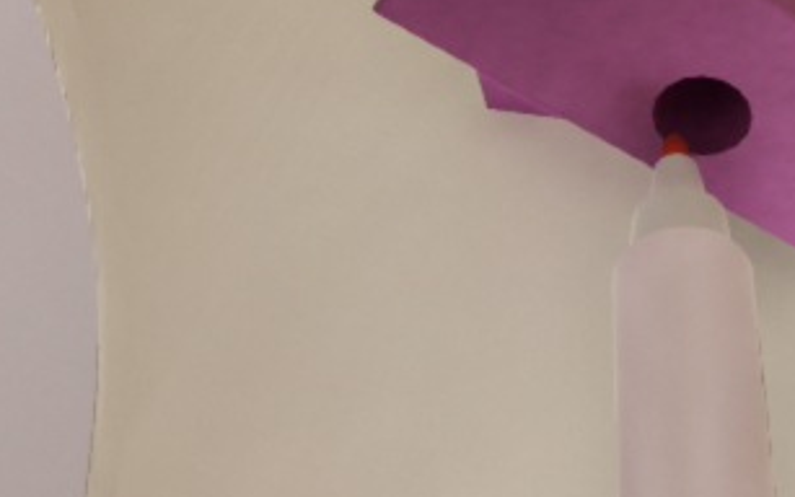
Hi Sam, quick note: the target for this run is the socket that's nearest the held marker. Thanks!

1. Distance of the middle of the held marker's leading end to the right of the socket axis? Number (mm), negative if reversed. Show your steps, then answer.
Leading end at (674, 136), socket at (702, 116)
Gap along the axis ≈ 3.6 mm
Pushed straight in, it lands at (676, 118)
Its miss has a component of 25.7 px to the left
Scale that way ≈ 8.32 px/mm
Offset = 25.7 / 8.32 = 3.1 mm
Answer: -3.1
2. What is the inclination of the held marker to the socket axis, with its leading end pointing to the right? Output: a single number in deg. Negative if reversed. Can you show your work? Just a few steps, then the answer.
Leading end at (674, 136)
50 mm back along its center line: (694, 473)
If it were straight, that would be at (637, 467)
The difference has a component of 57.9 px to the right
At about 10.61 px/mm, that's 57.9 / 10.61 = 5.5 mm
Its rear end leans asin(5.5 / 50) = 6° that way, so its leading end points to the left
Answer: -6
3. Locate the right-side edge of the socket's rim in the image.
(752, 121)
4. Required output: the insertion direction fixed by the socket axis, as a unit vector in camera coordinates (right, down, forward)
[0.02, -0.62, 0.78]
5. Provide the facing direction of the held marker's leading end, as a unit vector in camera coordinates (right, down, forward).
[-0.09, -0.64, 0.76]
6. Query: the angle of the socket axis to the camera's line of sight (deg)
38
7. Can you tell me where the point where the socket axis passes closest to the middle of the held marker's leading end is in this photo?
(700, 135)
